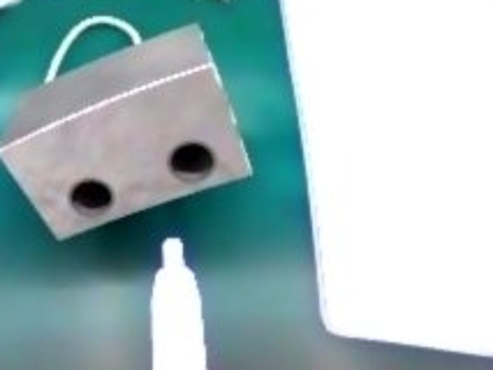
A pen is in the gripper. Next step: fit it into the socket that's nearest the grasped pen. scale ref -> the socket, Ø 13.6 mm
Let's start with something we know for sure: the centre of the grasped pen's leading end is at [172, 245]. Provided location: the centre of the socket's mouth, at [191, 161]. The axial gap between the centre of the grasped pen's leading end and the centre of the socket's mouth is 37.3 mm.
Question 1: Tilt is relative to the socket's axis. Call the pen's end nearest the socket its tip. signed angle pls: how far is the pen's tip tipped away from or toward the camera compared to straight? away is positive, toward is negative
-2°
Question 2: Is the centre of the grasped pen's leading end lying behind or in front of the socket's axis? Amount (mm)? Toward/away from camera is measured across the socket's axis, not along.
Behind, 5.3 mm
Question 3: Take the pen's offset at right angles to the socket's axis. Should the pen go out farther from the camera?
No
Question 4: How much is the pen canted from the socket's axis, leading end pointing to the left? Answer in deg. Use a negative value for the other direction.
0
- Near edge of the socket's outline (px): [190, 143]
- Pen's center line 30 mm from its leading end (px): [176, 325]
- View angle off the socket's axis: 29°
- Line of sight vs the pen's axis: 40°
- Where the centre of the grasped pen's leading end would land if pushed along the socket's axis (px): [168, 177]
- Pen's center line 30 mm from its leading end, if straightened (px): [177, 321]
